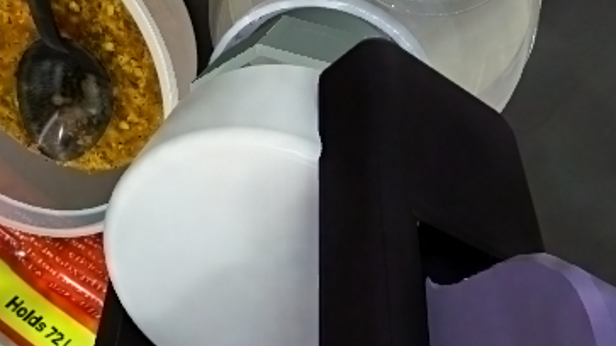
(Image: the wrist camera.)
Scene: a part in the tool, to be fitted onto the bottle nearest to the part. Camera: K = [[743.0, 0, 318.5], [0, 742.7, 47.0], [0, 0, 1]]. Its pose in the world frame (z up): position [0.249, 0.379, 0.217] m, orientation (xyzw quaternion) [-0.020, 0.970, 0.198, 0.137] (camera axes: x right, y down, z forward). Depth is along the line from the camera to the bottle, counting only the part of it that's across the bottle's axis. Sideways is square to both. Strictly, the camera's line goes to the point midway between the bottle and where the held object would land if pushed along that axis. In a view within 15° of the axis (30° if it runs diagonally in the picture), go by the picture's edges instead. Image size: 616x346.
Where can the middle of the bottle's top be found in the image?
(284, 151)
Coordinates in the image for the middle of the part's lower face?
(296, 199)
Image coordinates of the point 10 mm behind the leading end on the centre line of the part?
(270, 258)
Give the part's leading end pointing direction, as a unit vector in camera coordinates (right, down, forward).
[0.23, -0.41, 0.88]
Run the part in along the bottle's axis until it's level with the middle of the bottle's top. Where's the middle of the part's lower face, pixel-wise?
(319, 157)
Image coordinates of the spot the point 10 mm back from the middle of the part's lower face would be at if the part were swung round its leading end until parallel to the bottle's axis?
(266, 255)
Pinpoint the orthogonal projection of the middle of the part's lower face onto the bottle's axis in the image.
(258, 192)
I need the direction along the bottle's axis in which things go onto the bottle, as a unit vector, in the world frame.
[0.00, 0.00, -1.00]
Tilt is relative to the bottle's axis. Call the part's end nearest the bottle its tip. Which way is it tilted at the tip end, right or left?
left
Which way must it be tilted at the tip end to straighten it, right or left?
right
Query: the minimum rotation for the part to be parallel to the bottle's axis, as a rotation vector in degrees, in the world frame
[2, 3, 0]
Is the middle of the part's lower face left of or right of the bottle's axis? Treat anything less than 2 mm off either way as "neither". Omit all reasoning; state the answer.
right
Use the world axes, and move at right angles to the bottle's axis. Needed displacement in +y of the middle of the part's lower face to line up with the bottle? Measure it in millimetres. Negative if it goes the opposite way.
0
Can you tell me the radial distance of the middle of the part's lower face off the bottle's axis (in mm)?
5 mm
